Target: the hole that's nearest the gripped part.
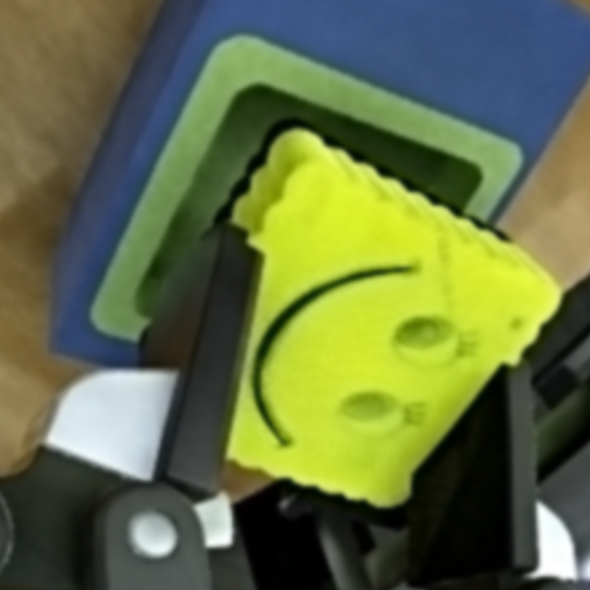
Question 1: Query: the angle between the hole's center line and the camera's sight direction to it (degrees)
41
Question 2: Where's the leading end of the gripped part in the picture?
(328, 297)
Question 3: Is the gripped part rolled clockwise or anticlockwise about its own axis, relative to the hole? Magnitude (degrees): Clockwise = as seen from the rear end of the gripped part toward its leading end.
7 degrees clockwise
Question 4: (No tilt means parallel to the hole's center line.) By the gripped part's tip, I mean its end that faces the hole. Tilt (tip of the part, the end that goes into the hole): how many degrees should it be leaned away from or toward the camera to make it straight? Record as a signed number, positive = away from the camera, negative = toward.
-13°
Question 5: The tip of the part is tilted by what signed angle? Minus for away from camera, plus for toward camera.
-13°
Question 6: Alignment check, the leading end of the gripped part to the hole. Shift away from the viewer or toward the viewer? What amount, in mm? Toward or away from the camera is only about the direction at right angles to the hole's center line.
5 mm toward
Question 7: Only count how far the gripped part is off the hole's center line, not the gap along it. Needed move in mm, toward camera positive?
5 mm
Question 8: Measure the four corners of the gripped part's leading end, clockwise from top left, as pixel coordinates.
(281, 106), (515, 237), (366, 439), (130, 347)
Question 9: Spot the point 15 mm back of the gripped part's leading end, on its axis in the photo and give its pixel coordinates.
(348, 343)
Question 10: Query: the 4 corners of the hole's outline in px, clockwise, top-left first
(243, 75), (491, 168), (359, 361), (125, 313)
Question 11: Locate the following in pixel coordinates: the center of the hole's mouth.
(310, 245)
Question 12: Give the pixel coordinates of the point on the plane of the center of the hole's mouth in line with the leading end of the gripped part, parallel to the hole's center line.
(314, 264)
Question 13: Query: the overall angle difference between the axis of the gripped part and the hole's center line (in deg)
13
